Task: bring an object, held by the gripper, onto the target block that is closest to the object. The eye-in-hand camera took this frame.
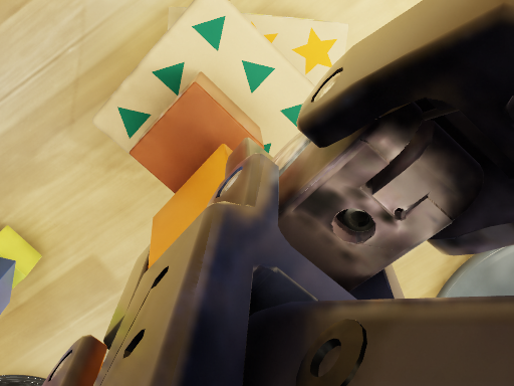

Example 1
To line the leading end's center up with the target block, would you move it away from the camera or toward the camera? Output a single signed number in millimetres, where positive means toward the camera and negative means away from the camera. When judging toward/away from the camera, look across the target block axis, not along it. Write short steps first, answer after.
Leading end at [226, 212], target block at [196, 150]
Gap along the axis ≈ 12.3 mm
Pushed straight on, it lands at [226, 196]
Its miss has a component of 41.0 px away from the camera
Scale that way ≈ 3.66 px/mm
Offset = 41.0 / 3.66 = 11.2 mm
Final answer: 11.2
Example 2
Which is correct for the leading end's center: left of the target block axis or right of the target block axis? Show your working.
Leading end at [226, 212], target block at [196, 150]
Gap along the axis ≈ 12.3 mm
Pushed straight on, it lands at [226, 196]
Its miss has a component of 35.6 px right
Scale that way ≈ 3.83 px/mm
Offset = 35.6 / 3.83 = 9.3 mm
Final answer: Right
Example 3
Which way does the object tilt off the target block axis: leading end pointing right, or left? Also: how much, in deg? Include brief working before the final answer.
Leading end at [226, 212]
10 mm back along its center line: [229, 230]
If it were straight, that would be at [225, 227]
The difference has a component of 4.5 px right
At about 4.39 px/mm, that's 4.5 / 4.39 = 1.0 mm
Its back end leans asin(1.0 / 10) = 6° that way, so its leading end points left
Final answer: Left, 6°
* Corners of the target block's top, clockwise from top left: [194, 80], [266, 148], [198, 215], [127, 153]
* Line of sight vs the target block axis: 15°
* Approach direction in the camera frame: [-0.04, -0.32, 0.95]
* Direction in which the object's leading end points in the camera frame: [-0.13, -0.38, 0.92]
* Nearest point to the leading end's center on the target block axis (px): [193, 163]
